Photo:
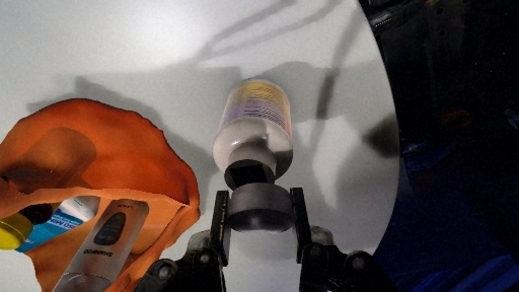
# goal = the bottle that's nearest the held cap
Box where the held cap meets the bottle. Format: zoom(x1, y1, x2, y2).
zoom(170, 130, 320, 280)
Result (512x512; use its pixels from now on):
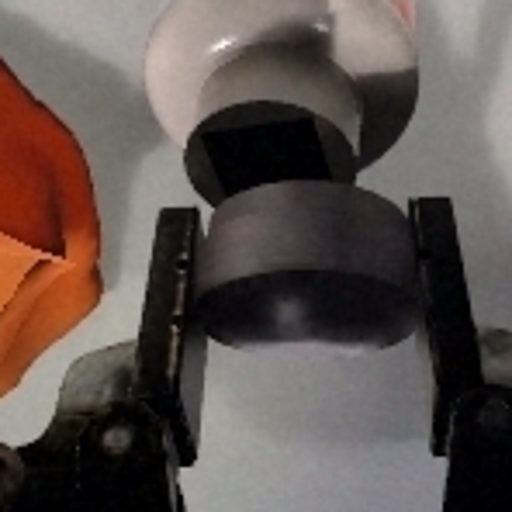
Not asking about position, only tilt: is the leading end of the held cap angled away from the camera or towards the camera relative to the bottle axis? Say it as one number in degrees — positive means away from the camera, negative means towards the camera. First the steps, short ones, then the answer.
If it were straight, the held cap would be seen about 48° from end-on
It's seen about 63° from end-on
Its back end leans 63 - 48 = 15° away from the camera, so its leading end points towards the camera
Answer: -15
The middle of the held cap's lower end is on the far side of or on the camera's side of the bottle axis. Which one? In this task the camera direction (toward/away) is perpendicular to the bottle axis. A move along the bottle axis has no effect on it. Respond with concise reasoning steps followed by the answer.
Leading end at (308, 231), bottle at (270, 167)
Gap along the axis ≈ 7.9 mm
Pushed straight on, it lands at (310, 199)
Its miss has a component of 28.5 px away from the camera
Scale that way ≈ 3.82 px/mm
Offset = 28.5 / 3.82 = 7.5 mm
Answer: far side
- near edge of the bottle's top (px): (275, 100)
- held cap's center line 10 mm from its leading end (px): (308, 283)
